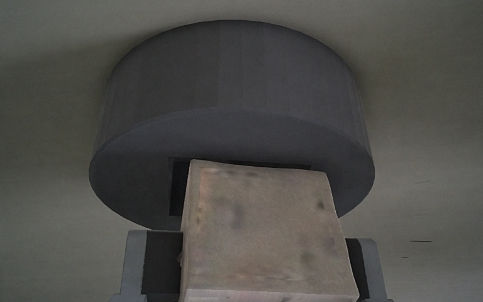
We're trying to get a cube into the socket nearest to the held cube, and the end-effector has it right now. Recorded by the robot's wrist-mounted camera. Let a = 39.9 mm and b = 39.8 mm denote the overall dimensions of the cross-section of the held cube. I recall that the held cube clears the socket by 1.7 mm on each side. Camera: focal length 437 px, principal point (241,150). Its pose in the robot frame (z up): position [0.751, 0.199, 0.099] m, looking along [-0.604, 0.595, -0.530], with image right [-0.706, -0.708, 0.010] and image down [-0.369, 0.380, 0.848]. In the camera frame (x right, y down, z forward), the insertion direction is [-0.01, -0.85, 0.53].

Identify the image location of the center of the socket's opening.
(232,193)

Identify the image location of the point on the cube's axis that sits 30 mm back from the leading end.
(254,296)

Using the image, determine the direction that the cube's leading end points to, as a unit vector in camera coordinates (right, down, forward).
[-0.06, -0.68, 0.73]

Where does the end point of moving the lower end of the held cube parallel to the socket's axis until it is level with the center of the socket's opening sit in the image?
(246,183)

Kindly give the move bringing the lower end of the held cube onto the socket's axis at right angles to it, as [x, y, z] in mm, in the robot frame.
[-1.6, 8.3, 0.0]

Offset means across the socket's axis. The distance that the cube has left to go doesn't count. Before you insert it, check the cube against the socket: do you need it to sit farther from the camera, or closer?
Farther

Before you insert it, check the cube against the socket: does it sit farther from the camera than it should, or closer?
Closer

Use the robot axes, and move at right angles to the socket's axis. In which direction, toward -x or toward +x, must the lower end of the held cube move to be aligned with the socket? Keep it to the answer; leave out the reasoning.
-x

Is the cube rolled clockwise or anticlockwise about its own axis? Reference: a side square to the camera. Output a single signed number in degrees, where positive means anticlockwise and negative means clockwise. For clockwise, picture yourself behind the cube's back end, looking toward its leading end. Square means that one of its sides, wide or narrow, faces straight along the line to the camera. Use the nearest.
-14

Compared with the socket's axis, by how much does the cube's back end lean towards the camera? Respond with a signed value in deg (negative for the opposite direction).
15

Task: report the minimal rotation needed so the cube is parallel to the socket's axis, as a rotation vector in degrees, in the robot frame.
[-12, -9, 0]

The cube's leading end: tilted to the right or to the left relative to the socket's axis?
Left

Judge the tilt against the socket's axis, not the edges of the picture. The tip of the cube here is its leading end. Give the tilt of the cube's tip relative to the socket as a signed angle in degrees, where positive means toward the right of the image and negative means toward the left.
-3°

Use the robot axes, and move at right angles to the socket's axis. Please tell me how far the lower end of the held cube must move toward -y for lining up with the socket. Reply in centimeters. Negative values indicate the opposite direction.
-0.83

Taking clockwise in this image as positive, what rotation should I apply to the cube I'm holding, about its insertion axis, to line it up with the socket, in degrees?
-3°

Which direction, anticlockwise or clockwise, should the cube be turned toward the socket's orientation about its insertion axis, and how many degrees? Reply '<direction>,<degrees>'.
anticlockwise,3
